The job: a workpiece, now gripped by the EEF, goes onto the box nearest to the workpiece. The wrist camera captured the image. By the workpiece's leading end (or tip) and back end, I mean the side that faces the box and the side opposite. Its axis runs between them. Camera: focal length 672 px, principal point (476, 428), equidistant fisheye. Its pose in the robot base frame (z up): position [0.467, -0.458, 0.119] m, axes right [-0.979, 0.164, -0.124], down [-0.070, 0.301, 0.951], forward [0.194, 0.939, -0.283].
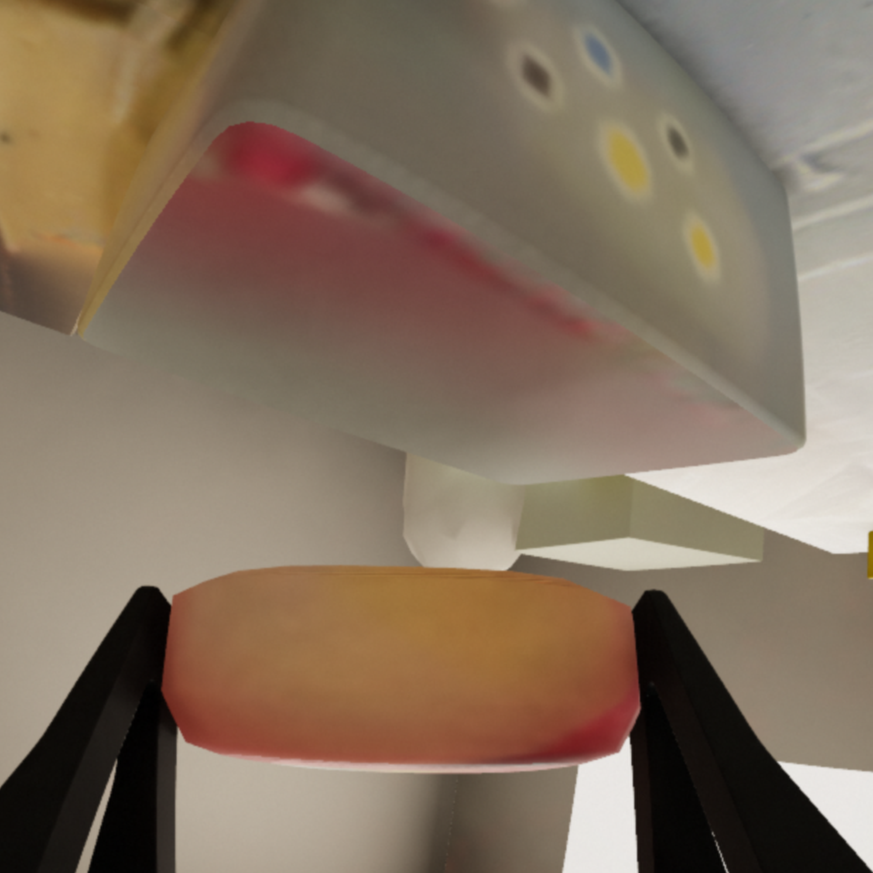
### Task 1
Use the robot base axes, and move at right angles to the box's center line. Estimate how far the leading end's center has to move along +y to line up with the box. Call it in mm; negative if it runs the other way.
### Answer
-32.4

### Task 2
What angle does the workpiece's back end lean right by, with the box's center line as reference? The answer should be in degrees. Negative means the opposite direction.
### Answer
6

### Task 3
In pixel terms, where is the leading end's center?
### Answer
(407, 654)

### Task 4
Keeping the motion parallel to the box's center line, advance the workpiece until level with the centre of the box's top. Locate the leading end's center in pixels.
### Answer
(437, 436)

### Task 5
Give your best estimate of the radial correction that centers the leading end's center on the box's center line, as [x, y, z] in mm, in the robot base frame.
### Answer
[-9.1, -32.4, 0.0]

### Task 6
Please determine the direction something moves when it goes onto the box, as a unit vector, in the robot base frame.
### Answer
[0.00, 0.00, -1.00]

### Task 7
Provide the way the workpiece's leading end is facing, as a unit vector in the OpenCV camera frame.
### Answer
[-0.01, -0.87, 0.50]

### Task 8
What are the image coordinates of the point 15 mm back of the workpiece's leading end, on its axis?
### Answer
(406, 715)

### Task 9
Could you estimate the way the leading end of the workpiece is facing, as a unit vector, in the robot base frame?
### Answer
[0.17, 0.21, -0.96]

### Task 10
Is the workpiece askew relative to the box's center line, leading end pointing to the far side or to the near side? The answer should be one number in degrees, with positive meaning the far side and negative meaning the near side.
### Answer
14

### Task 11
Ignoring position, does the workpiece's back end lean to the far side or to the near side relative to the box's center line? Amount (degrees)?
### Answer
14° to the near side

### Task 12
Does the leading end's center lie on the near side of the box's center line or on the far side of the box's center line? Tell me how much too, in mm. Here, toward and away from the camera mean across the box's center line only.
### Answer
33.6 mm to the far side

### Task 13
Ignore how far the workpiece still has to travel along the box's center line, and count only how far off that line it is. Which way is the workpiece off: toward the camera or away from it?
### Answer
Away from the camera, 33.6 mm.

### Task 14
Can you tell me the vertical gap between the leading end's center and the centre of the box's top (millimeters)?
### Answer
55.0

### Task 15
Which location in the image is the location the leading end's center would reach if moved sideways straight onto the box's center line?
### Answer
(408, 665)
